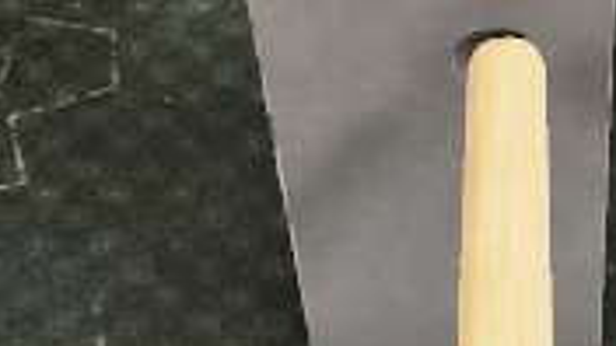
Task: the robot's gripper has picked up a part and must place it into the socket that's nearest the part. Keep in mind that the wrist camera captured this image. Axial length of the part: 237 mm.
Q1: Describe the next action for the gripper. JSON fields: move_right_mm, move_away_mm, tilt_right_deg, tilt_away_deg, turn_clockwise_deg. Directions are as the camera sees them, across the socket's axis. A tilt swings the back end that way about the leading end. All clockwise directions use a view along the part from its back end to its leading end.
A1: {"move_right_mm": -0.9, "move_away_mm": 4.3, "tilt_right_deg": 5, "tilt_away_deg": 9, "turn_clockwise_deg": 0}
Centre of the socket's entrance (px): x=493, y=61
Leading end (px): x=506, y=62
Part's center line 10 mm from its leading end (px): x=506, y=154
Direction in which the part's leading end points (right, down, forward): [-0.01, -0.77, 0.64]
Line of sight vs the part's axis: 36.8 deg
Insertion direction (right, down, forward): [-0.10, -0.85, 0.52]
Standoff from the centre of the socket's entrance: 5 mm
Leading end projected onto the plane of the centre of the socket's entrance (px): x=501, y=15
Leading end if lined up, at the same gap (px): x=499, y=107
